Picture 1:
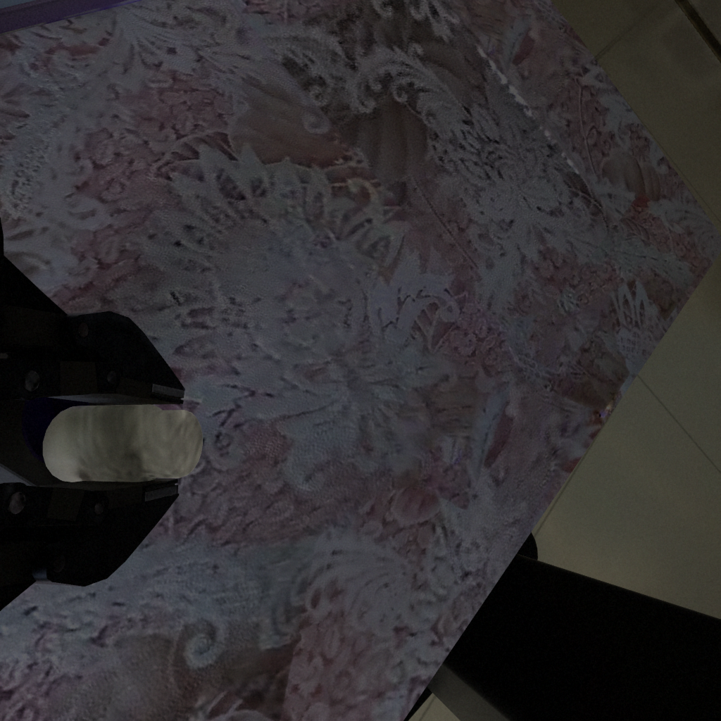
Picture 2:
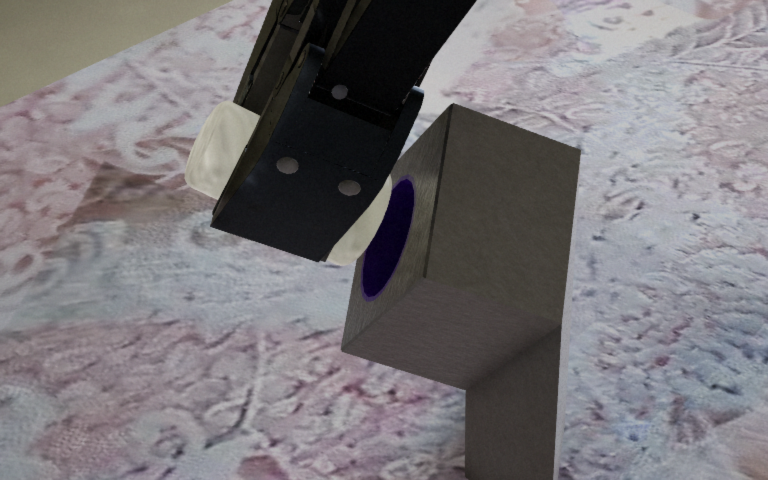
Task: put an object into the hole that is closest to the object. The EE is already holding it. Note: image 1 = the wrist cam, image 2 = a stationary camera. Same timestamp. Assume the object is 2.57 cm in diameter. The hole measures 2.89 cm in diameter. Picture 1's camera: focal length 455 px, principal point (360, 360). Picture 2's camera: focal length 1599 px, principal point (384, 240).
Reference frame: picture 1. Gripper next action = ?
Swing the object's back end 7 degrees away from the viewer, pivoting on its leading end. Shift the object 8.8 mm toward the top of the picture and 1.9 mm toward the viewer. Then slide it straight in.
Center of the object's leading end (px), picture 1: (72, 443)
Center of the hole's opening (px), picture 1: (59, 418)
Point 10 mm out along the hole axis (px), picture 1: (86, 417)
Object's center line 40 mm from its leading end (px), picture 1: (175, 443)
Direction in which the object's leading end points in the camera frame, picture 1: [-0.98, 0.04, 0.21]
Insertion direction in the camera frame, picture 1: [-0.99, 0.05, 0.09]
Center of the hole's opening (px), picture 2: (387, 237)
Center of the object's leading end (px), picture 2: (367, 219)
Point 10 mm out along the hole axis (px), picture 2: (348, 224)
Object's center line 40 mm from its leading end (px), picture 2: (218, 148)
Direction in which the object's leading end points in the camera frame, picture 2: [0.86, 0.41, 0.31]
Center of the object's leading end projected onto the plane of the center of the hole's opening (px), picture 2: (381, 224)
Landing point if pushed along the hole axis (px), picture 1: (62, 443)
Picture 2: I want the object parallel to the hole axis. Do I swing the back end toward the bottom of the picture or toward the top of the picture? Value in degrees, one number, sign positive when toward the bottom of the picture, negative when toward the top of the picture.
6
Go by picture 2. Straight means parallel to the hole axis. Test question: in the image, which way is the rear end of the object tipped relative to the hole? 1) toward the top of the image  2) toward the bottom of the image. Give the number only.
1
